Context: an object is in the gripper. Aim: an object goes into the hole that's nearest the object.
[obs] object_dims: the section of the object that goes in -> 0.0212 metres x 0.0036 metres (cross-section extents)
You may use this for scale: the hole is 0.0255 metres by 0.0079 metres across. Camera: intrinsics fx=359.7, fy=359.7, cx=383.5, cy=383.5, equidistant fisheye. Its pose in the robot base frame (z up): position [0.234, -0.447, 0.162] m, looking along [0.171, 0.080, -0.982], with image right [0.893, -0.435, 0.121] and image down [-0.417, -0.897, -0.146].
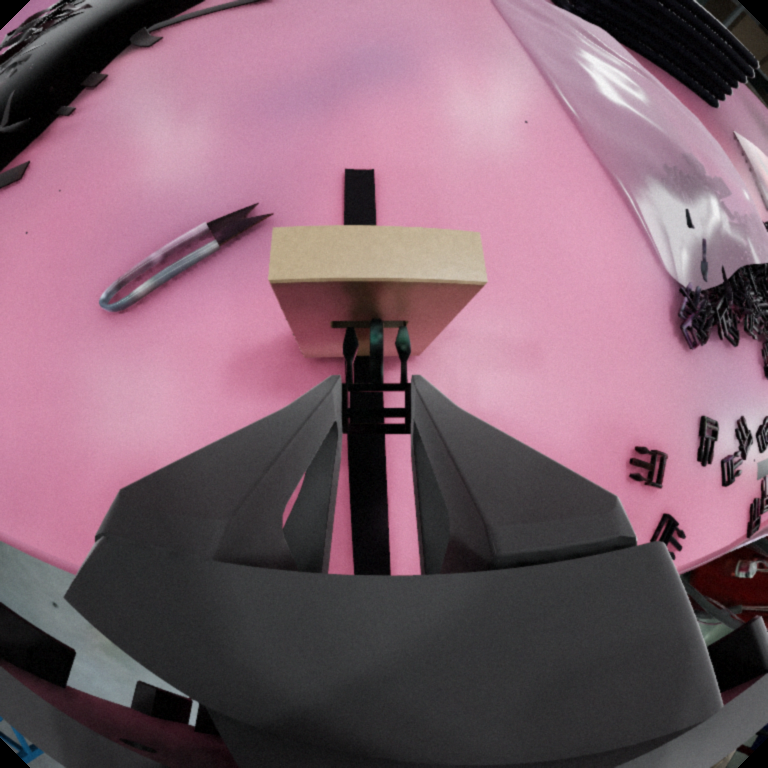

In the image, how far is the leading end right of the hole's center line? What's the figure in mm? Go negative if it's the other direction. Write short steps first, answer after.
Leading end at (376, 319), hole at (369, 324)
Gap along the axis ≈ 0.2 mm
Pushed straight in, it lands at (376, 319)
Its miss has a component of 7.8 px right
Scale that way ≈ 3.1 px/mm
Offset = 7.8 / 3.1 = 2.5 mm
Answer: 2.5

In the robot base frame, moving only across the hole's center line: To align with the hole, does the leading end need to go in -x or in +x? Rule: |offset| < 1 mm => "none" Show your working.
Move right ≈ -2.5 mm, along [0.91, -0.40, 0.10]
Move away from the camera ≈ 5.2 mm, along [0.09, -0.04, -0.99]
x: -2.5 × 0.91 + 5.2 × 0.09 = -1.8 mm
Answer: -x

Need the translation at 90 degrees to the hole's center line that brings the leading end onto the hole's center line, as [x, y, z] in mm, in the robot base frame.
[-1.8, 0.8, -5.4]

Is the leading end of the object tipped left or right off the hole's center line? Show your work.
Leading end at (376, 319)
30 mm back along its center line: (376, 415)
If it were straight, that would be at (380, 415)
The difference has a component of 3.7 px left
At about 3.3 px/mm, that's 3.7 / 3.3 = 1.1 mm
Its back end leans asin(1.1 / 30) = 2° that way, so its leading end points right
Answer: Right

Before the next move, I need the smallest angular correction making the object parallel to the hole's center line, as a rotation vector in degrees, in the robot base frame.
[-3, 1, 2]

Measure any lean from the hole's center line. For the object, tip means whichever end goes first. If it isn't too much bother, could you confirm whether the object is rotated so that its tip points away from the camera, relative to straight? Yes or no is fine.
No

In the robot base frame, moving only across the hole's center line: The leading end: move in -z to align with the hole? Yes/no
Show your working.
Move right ≈ -2.5 mm, along [0.91, -0.40, 0.10]
Move away from the camera ≈ 5.2 mm, along [0.09, -0.04, -0.99]
z: -2.5 × 0.1 + 5.2 × -0.99 = -5.4 mm
Answer: Yes

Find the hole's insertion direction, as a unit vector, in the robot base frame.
[0.40, 0.92, 0.00]

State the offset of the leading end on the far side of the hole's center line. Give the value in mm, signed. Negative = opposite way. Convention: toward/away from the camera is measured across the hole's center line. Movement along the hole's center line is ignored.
-5.2

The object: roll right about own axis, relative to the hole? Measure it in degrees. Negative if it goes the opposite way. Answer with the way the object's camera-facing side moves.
-9

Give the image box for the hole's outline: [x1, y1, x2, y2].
[330, 320, 409, 328]

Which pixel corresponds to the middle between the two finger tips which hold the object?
(376, 392)

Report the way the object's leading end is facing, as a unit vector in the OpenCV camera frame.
[0.00, -1.00, 0.08]

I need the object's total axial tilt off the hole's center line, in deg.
4°
